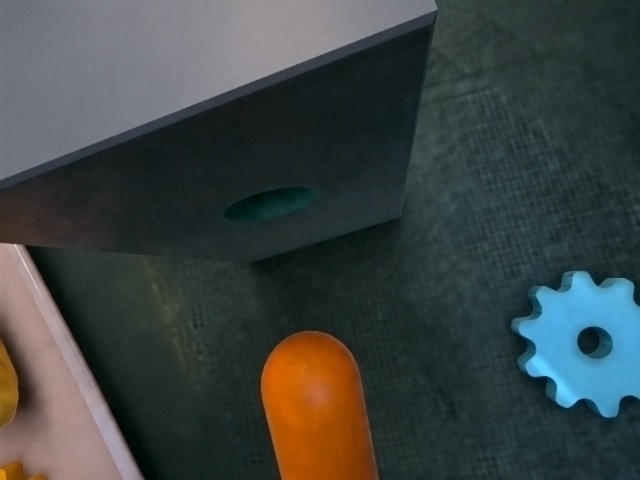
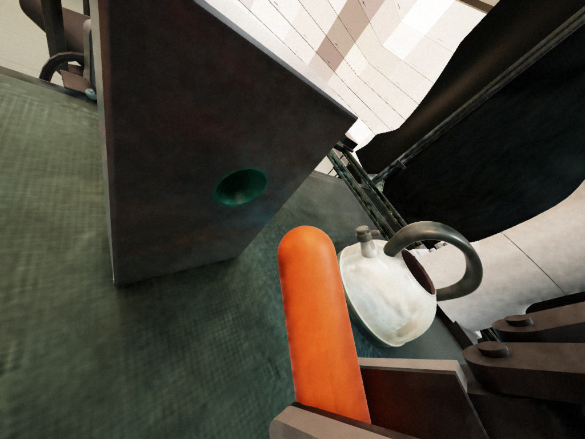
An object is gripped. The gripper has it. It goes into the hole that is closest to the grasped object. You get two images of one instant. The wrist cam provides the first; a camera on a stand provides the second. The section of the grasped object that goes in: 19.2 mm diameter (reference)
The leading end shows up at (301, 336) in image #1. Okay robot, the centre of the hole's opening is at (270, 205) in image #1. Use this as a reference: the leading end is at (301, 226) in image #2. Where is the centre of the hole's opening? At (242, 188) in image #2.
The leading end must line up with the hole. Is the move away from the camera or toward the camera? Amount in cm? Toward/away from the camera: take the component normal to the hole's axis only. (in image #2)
Away, 0.8 cm
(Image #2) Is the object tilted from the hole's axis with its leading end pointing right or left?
Right
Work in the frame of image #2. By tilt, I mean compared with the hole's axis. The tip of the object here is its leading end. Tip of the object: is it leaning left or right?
Right.
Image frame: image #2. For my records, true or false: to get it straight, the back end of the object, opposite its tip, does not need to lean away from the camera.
True
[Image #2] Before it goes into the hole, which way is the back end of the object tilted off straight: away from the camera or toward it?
The back end is tilted 7° away from the camera.
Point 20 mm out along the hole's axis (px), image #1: (292, 286)
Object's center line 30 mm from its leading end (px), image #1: (329, 472)
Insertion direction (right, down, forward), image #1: [-0.27, -0.95, 0.15]
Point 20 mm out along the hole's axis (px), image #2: (260, 227)
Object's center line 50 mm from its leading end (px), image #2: (330, 402)
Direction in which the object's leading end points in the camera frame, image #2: [-0.15, -0.96, 0.24]
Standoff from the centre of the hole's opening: 3.0 cm
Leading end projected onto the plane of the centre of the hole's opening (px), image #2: (265, 163)
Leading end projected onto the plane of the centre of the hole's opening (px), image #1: (261, 185)
